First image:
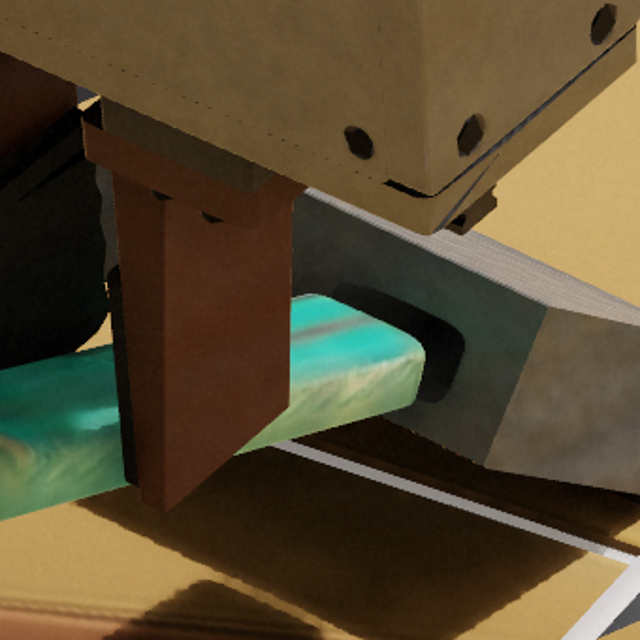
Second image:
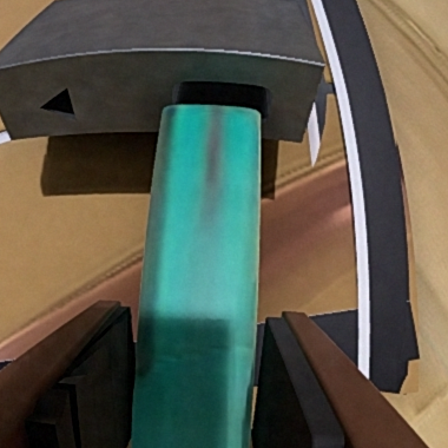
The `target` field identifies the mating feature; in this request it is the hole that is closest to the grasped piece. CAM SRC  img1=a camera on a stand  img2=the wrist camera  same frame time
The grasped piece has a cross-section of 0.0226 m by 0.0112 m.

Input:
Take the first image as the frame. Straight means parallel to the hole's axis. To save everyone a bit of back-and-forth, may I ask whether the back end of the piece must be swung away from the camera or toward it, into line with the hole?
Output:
Toward
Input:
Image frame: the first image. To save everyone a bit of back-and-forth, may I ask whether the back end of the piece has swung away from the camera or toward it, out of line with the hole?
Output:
Away
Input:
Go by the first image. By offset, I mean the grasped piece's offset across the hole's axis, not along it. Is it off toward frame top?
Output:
No
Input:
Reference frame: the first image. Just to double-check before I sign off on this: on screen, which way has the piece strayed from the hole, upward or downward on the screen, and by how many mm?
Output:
Downward, 2 mm
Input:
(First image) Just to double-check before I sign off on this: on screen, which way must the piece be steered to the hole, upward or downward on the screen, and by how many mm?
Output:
Upward, 2 mm
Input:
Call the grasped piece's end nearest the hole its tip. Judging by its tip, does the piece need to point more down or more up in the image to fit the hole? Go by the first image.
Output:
down
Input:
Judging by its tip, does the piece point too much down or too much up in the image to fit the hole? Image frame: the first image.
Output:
up
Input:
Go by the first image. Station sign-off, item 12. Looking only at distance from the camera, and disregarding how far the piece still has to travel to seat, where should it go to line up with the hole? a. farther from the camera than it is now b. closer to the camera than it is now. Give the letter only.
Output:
b
